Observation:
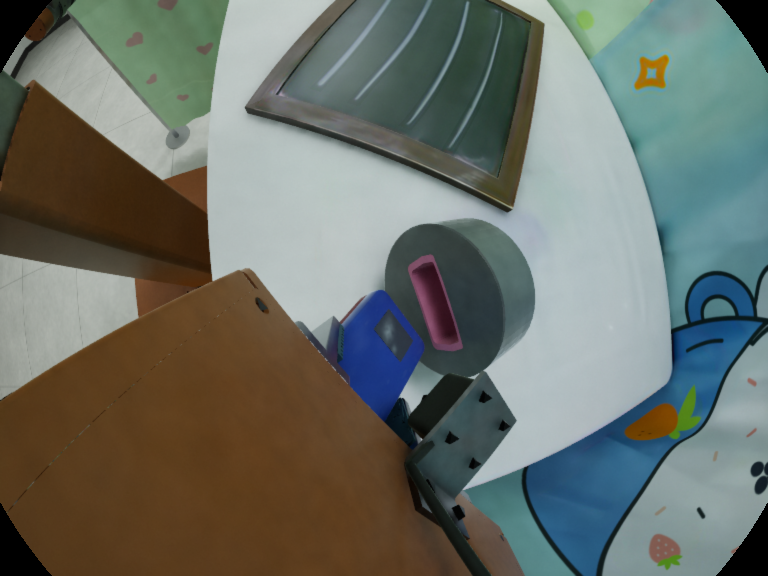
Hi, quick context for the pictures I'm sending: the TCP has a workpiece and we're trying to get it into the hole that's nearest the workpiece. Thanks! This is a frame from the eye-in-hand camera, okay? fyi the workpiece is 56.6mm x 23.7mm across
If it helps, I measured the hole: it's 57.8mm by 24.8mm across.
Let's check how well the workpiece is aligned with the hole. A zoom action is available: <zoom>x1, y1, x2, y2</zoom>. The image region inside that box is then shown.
<zoom>300, 220, 500, 420</zoom>
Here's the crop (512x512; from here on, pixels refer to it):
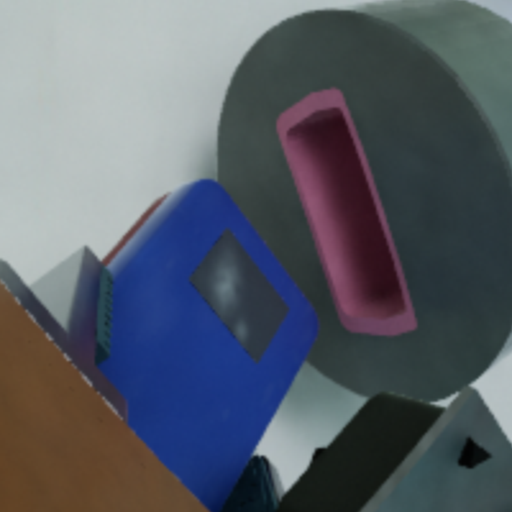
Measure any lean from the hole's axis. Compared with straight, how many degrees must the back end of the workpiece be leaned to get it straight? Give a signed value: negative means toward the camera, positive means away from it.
+11°
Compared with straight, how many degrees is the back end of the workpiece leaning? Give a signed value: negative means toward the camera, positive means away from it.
-11°
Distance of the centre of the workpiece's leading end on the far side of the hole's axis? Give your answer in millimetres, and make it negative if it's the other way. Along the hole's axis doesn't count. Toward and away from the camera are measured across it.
23.0
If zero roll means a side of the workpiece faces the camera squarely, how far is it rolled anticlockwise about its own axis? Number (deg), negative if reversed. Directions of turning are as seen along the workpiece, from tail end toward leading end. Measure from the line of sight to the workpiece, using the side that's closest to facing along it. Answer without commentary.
-26
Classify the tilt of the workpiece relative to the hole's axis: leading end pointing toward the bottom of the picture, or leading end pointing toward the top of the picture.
Up
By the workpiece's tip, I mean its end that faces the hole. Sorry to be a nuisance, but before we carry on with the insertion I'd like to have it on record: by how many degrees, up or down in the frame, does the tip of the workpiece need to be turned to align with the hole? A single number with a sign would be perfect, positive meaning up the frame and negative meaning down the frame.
-24°
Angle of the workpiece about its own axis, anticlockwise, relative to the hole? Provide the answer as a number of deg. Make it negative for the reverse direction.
1
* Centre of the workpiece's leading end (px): (243, 255)
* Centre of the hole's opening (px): (344, 217)
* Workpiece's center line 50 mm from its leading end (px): (151, 387)
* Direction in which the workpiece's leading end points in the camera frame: [0.45, -0.55, 0.71]
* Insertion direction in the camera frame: [0.78, -0.25, 0.58]
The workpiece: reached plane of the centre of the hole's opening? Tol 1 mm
No
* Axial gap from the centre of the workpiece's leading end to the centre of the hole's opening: 18.3 mm
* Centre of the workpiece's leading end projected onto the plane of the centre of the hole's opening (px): (292, 236)
